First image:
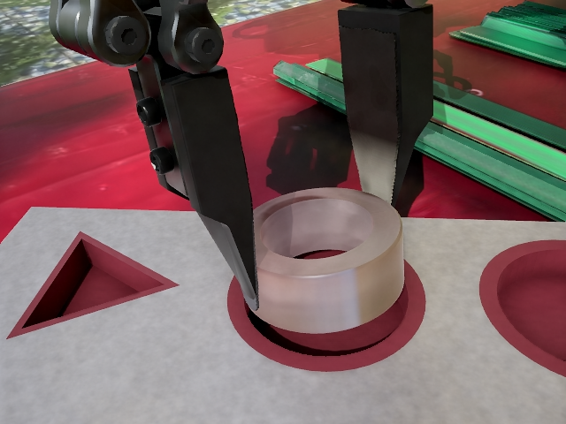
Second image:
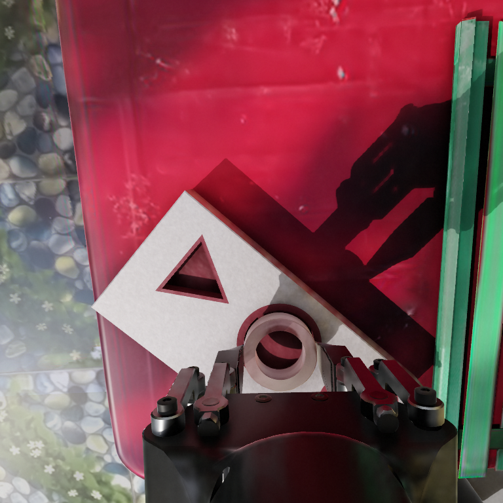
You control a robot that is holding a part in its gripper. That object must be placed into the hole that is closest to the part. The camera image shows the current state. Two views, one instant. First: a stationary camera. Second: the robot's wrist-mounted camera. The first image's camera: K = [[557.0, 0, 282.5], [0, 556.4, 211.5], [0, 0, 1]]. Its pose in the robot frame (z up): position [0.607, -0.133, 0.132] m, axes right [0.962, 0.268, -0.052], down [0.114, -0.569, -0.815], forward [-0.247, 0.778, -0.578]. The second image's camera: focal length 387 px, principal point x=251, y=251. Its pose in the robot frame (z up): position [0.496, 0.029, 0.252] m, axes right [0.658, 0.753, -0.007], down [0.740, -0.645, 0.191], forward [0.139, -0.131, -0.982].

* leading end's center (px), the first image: x=322, y=279
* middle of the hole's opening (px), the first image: x=325, y=292
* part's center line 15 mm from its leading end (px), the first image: x=316, y=231
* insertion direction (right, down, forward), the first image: [0.05, 0.81, 0.58]
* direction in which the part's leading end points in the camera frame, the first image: [0.13, 0.86, 0.49]
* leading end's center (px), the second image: x=278, y=346
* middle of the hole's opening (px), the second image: x=279, y=344
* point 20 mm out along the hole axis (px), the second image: x=281, y=359
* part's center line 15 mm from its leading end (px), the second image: x=280, y=354
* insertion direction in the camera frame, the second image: [0.01, -0.19, 0.98]
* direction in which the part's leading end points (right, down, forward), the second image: [0.02, -0.06, 1.00]
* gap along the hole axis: 4.3 mm
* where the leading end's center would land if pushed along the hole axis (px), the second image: x=278, y=343
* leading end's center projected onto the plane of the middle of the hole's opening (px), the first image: x=322, y=291
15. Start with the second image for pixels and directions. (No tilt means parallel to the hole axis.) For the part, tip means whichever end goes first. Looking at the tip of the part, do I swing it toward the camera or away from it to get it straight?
Toward
